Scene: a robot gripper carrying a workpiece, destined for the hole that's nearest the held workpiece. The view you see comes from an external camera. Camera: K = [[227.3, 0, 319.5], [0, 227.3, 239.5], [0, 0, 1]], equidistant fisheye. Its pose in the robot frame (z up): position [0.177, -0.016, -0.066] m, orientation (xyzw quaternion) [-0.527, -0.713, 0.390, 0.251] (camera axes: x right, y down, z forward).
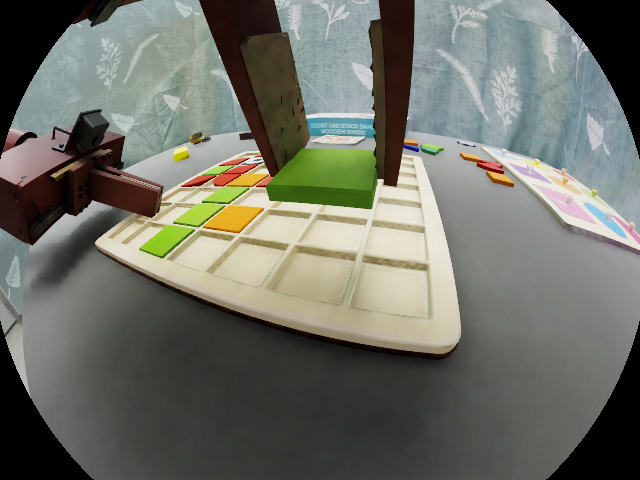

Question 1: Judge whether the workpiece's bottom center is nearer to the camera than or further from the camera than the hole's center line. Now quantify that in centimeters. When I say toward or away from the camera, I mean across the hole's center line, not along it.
0.08 cm nearer
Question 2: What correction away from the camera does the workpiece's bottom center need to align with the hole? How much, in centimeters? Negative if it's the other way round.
0.08
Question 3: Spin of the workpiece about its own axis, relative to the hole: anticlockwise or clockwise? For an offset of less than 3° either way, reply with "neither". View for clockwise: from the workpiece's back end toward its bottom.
neither
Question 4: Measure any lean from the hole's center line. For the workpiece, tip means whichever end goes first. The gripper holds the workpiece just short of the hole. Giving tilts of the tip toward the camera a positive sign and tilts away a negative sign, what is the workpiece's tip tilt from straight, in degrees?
-7°
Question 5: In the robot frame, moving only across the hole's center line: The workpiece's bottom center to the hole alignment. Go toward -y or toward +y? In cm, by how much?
0.69 cm -y
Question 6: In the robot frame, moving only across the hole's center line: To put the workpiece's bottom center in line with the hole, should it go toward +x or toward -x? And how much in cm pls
0.17 cm +x
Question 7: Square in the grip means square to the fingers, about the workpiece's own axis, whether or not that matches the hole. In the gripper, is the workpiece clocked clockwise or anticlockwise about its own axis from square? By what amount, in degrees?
2° anticlockwise
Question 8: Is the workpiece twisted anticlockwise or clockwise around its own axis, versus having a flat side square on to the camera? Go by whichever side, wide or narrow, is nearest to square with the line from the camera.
clockwise
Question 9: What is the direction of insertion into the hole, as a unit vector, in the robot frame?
[0.00, 0.00, -1.00]
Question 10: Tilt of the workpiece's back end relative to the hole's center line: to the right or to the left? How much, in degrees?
3° left
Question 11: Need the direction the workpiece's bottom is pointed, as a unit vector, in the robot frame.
[-0.13, 0.00, -0.99]
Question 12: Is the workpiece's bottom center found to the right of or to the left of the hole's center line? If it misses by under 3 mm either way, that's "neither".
right
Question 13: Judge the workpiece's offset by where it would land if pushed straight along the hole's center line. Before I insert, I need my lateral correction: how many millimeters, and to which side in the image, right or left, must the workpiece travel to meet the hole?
7.0 mm, left
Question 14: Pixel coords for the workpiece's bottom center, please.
(330, 179)
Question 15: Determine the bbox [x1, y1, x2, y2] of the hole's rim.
[264, 244, 357, 306]
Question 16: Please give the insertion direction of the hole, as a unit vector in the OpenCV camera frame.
[0.05, 0.82, 0.57]
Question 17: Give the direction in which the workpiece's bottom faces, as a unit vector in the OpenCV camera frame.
[0.10, 0.74, 0.67]
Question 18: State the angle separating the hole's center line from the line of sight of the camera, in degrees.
48
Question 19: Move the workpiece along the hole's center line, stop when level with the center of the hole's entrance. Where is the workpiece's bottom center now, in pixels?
(333, 271)
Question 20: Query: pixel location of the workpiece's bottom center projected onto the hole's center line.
(305, 179)
